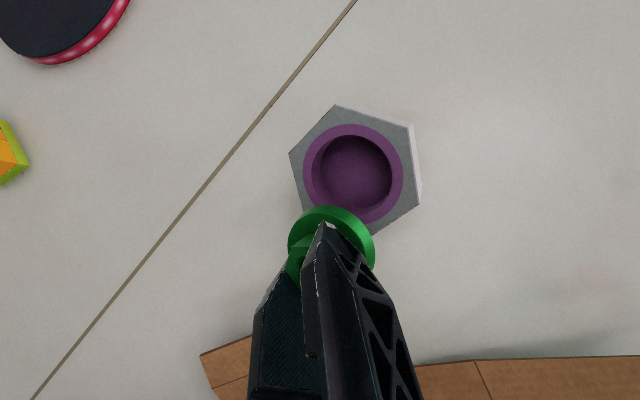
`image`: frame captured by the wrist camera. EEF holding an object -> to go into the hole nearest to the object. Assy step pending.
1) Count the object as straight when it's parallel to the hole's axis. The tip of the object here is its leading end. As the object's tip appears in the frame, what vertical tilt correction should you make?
Tip tilted up

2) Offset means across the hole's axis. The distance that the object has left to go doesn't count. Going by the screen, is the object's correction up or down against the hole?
The correction is up on the screen.

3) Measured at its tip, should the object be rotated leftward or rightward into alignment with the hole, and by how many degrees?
Leftward, 4°

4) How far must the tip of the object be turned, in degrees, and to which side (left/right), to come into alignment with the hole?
4 degrees, left

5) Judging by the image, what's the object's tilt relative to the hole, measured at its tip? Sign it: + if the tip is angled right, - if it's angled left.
4°
